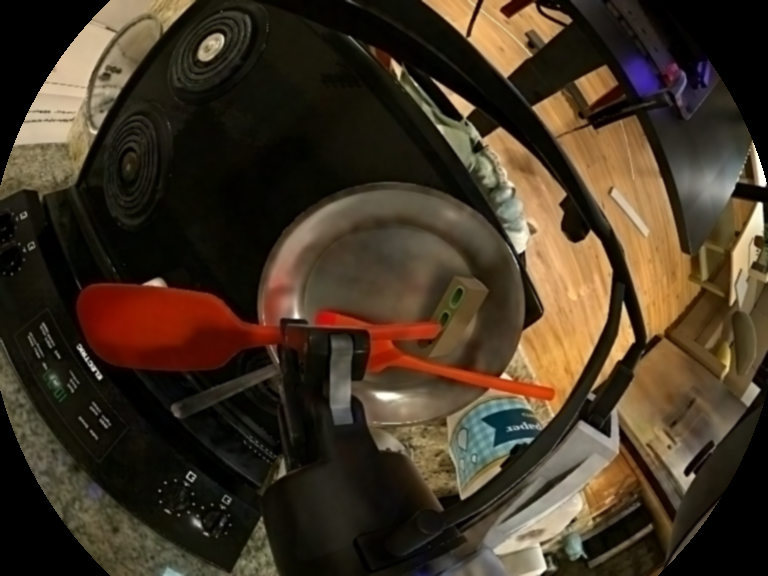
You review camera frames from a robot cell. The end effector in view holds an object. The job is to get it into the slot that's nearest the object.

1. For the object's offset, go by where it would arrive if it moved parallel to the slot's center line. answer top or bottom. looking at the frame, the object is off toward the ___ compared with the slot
bottom
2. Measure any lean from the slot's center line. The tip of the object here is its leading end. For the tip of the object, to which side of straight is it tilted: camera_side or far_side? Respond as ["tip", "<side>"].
["tip", "camera_side"]
